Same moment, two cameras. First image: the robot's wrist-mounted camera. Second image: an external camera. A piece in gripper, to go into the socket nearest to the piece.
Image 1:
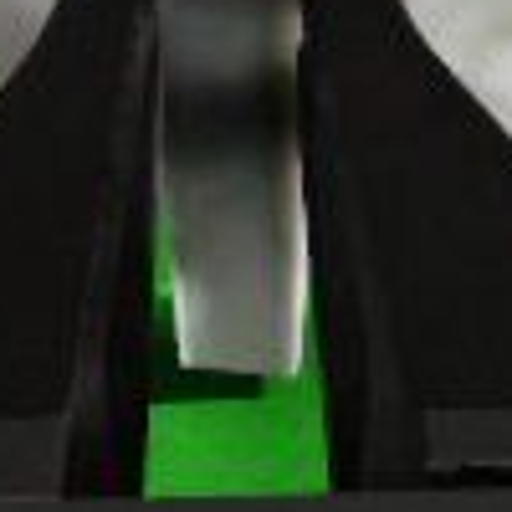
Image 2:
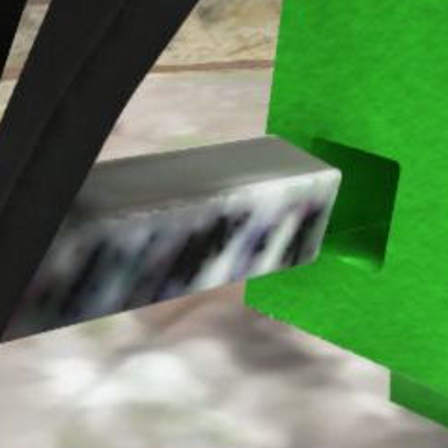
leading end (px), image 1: (245, 321)
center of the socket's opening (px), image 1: (201, 340)
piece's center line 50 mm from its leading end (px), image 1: (237, 85)
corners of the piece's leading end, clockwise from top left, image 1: (195, 265), (308, 275), (297, 381), (179, 370)
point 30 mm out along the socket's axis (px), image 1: (192, 217)
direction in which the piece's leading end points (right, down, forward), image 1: [0.01, 0.62, 0.79]
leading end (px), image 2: (297, 197)
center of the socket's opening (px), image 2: (346, 204)
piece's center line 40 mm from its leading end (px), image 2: (95, 241)
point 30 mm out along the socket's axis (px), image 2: (206, 234)
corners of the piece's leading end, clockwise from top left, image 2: (274, 131), (347, 171), (320, 264), (251, 221)
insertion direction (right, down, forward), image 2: [0.74, -0.21, 0.63]
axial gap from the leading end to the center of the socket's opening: 4.7 mm
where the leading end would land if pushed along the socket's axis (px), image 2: (317, 193)
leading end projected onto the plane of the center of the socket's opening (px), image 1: (245, 339)

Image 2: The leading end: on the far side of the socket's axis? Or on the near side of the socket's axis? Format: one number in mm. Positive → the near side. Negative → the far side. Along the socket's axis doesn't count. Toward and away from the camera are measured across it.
-5.2

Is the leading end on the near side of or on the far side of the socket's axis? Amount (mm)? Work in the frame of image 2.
far side, 5.2 mm

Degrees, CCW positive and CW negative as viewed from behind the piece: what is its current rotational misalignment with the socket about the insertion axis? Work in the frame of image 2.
-9°

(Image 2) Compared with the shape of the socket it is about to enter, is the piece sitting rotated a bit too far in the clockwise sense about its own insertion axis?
Yes
